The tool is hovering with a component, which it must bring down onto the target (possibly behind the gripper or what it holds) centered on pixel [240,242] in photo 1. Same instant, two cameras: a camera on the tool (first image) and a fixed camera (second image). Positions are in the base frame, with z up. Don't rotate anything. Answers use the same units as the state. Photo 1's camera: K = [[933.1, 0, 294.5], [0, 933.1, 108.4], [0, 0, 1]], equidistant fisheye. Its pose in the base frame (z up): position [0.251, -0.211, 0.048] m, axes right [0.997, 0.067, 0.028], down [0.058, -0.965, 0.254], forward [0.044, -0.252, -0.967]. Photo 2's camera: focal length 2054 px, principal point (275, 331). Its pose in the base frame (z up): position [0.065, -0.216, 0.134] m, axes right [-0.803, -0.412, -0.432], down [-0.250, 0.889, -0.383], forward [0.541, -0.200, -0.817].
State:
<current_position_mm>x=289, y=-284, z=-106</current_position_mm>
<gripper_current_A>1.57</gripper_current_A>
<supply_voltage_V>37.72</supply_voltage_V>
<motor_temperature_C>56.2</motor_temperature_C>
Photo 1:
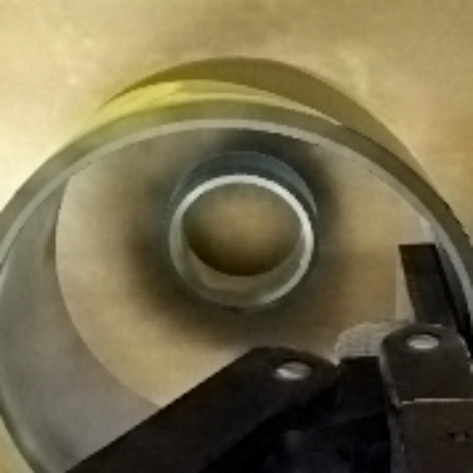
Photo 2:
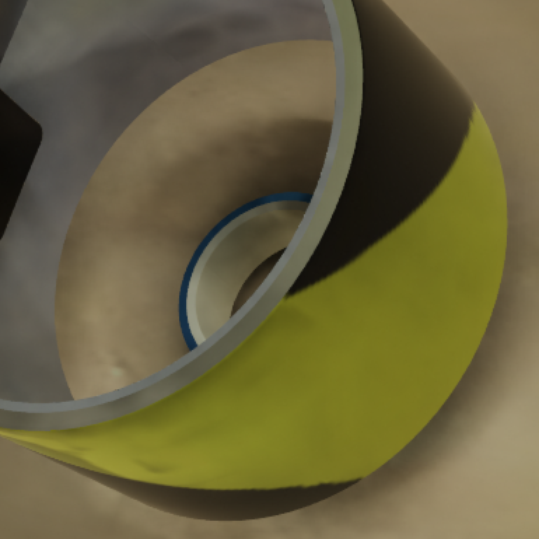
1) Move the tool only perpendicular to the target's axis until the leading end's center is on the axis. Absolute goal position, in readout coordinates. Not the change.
x=289, y=-282, z=-106

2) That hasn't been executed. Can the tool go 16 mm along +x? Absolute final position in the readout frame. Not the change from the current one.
x=305, y=-284, z=-106
